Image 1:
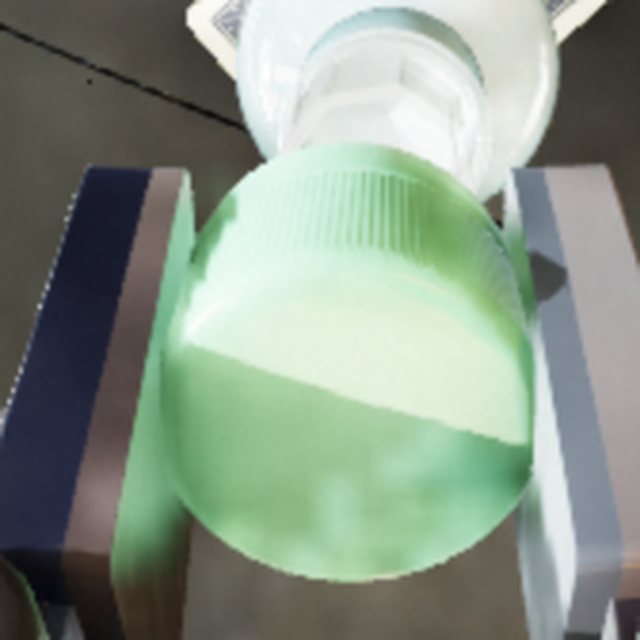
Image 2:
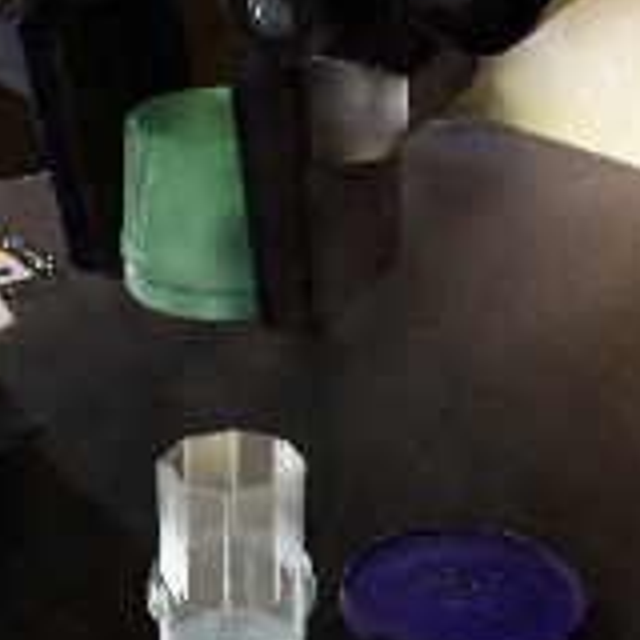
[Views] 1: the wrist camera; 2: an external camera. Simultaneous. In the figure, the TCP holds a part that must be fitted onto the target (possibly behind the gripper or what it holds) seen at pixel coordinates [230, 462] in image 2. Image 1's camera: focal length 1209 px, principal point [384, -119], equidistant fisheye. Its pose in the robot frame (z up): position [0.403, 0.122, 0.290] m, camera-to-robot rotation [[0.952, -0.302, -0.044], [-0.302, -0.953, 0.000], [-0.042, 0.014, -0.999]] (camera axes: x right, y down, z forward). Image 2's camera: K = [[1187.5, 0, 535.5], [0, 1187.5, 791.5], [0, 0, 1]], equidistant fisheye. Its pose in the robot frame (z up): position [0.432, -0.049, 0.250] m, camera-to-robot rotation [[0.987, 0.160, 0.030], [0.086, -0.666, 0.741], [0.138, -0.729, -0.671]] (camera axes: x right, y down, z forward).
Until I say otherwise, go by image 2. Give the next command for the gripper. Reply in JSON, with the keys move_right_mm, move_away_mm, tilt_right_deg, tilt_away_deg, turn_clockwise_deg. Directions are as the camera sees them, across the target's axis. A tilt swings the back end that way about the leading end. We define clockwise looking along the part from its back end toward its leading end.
{"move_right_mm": 1.3, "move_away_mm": 0.9, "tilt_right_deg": 0, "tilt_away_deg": 6, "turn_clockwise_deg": 0}
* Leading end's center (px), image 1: [351, 288]
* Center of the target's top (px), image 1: [375, 181]
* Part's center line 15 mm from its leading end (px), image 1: [350, 379]
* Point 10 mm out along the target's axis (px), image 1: [370, 209]
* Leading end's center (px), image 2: [223, 277]
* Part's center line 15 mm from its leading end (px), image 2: [227, 168]
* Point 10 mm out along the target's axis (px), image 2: [231, 396]
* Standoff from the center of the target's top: 27.5 mm
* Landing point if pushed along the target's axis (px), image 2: [221, 465]
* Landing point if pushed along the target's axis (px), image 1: [370, 195]
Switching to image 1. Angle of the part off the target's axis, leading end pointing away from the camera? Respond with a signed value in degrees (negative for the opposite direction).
-4
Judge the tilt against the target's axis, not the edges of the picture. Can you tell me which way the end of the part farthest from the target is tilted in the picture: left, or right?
Right
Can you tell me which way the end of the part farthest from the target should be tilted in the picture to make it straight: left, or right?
Left
